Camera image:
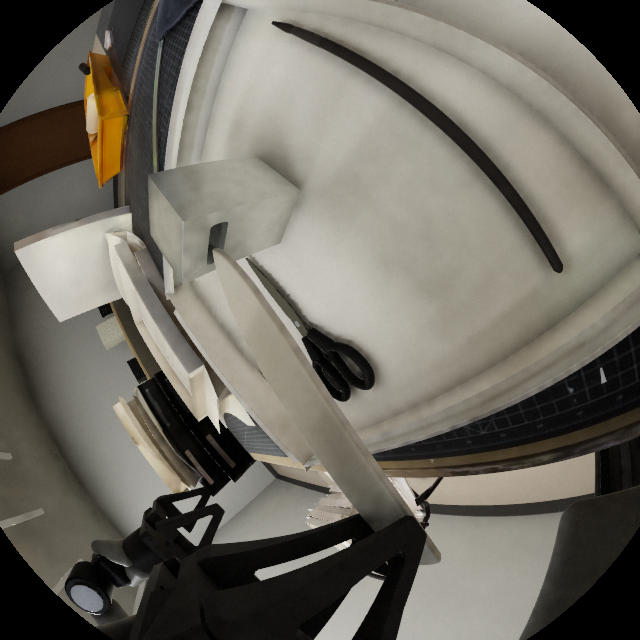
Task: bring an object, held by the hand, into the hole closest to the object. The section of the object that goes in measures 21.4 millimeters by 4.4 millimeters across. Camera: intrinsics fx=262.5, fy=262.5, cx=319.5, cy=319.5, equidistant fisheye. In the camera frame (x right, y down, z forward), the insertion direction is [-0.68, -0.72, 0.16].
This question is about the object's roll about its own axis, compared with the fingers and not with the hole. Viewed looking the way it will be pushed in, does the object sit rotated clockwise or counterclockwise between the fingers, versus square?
clockwise
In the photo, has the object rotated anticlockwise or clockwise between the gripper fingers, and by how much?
It has rotated 14° clockwise between the fingers.
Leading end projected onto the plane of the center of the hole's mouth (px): x=212, y=244
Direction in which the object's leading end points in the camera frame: [-0.54, -0.81, 0.21]
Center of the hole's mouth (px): x=216, y=244
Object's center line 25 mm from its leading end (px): x=236, y=287
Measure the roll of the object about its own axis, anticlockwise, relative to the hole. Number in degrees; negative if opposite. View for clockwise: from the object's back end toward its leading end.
-15
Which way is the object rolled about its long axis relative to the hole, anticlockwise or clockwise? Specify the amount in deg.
15 degrees clockwise
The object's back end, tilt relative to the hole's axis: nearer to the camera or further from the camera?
Nearer
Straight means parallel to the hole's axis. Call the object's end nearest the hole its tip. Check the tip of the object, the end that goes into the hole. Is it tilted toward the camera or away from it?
Away from it
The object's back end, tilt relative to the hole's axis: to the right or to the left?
Left
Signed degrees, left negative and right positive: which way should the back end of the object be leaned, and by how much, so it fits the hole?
+10°
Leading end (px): x=215, y=248
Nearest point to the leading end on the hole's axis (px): x=219, y=247
